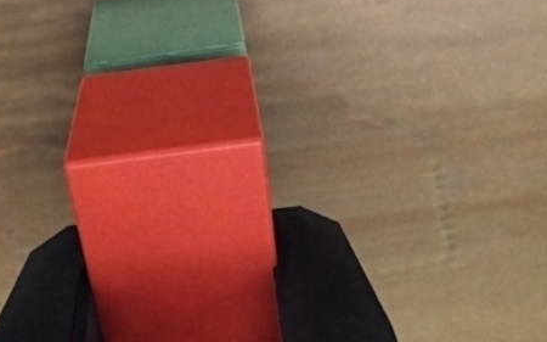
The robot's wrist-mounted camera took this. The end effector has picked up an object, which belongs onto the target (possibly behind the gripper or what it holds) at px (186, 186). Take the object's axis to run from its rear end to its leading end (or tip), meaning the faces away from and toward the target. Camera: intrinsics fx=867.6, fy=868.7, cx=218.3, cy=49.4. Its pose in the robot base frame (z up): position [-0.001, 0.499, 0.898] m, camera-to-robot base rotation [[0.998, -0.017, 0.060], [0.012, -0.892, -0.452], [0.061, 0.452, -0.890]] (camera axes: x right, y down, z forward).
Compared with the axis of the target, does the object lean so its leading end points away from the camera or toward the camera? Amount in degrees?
away, 2.3°
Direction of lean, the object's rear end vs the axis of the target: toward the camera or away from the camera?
toward
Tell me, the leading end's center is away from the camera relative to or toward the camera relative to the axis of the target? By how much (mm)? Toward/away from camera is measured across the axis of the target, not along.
0 mm
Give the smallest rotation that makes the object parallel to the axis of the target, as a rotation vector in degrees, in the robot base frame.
[2, 1, 0]
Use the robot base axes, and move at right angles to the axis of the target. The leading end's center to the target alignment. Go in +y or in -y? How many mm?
0 mm
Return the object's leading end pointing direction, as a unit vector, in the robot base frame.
[0.02, -0.04, -1.00]
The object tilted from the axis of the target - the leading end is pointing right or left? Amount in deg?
right, 0.8°
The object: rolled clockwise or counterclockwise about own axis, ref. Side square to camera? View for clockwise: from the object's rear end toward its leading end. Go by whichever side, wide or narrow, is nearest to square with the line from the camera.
counterclockwise
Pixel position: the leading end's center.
[187, 203]
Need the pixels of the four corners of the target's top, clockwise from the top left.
[80, 64], [247, 41], [277, 290], [134, 309]
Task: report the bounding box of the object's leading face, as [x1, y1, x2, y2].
[81, 53, 278, 332]
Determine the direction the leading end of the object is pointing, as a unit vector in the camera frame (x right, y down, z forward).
[-0.05, -0.42, 0.91]
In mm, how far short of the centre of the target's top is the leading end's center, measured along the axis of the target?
6 mm
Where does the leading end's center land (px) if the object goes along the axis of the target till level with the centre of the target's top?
[186, 186]
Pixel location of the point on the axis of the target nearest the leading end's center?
[187, 203]
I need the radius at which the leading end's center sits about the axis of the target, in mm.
0 mm
